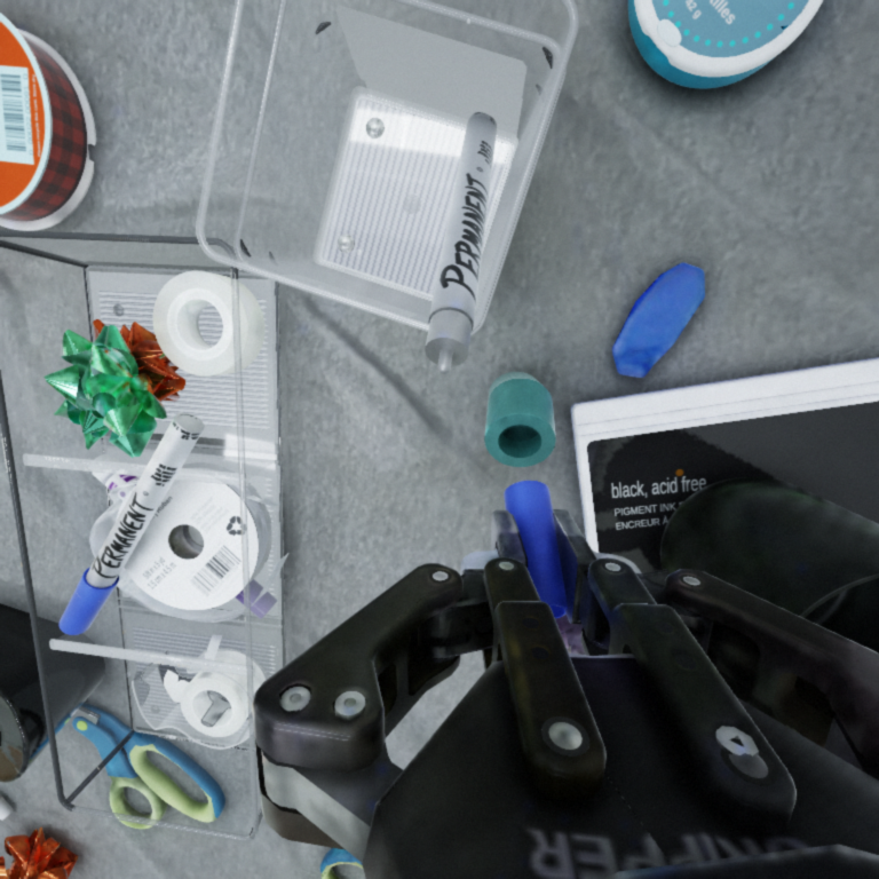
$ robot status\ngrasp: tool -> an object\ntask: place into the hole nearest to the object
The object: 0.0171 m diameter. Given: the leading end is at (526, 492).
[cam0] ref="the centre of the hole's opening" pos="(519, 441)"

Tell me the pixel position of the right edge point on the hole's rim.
(541, 441)
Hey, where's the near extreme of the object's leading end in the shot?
(527, 479)
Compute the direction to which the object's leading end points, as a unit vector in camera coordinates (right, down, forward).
[-0.01, -0.77, 0.63]
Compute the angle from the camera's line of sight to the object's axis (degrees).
58 degrees
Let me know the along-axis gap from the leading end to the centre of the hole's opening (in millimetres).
28 mm
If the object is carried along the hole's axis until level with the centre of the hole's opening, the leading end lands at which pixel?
(525, 444)
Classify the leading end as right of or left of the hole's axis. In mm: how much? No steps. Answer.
Right, 3 mm
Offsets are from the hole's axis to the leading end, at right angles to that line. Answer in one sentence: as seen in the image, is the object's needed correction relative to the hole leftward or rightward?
Its needed correction is leftward.
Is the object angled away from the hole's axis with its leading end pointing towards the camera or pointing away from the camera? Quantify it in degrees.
Towards, 11 degrees
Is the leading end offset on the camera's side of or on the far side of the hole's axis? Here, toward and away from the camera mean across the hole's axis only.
Far side
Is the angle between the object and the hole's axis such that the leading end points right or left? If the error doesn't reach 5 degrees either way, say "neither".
Left
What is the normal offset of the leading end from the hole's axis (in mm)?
3 mm
